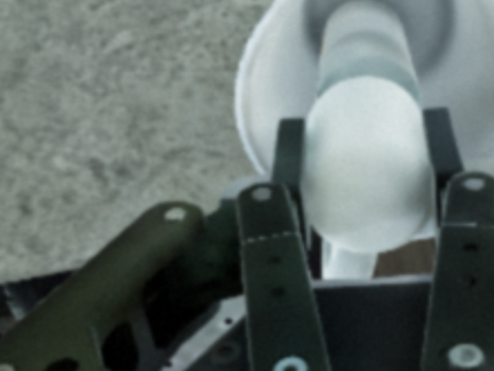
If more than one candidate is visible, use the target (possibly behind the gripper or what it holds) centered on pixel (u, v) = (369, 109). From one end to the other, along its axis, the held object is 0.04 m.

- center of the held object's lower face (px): [364, 129]
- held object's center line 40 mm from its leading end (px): [370, 201]
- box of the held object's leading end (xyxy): [307, 76, 421, 179]
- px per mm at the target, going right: 3.1
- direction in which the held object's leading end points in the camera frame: [-0.04, -0.45, 0.89]
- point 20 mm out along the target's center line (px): [372, 133]
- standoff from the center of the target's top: 17.8 mm
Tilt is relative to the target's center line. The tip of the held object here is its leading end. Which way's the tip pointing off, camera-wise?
Toward the camera.
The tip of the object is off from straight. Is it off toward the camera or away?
toward
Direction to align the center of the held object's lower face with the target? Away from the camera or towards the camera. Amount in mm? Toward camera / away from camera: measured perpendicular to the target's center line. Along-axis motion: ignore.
away, 0.5 mm
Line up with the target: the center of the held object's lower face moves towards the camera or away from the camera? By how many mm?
away, 0.5 mm
